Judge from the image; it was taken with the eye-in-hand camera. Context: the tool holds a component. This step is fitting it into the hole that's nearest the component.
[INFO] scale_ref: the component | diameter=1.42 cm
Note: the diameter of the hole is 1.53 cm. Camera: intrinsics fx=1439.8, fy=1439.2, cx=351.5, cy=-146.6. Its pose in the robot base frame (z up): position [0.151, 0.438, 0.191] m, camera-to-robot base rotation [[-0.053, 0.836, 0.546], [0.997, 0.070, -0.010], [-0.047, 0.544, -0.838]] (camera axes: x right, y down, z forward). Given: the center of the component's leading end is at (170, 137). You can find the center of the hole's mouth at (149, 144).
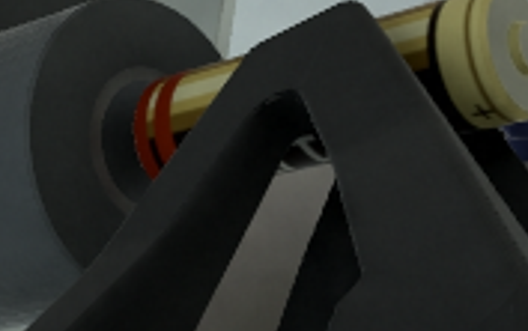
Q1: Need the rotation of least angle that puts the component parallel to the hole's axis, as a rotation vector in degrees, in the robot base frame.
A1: [2, 1, 2]
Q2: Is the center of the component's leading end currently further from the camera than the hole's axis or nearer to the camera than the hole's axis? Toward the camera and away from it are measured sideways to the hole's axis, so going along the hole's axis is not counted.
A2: further
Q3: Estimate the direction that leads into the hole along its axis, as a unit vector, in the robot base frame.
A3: [0.59, -0.76, -0.28]
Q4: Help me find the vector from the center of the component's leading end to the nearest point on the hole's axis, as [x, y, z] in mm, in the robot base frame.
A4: [-0.7, -1.2, 1.7]
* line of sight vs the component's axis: 48°
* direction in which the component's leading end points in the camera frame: [-0.80, 0.29, 0.52]
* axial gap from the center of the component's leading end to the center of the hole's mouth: 1 mm
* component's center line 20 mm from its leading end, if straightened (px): (295, 105)
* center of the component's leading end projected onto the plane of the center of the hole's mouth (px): (162, 139)
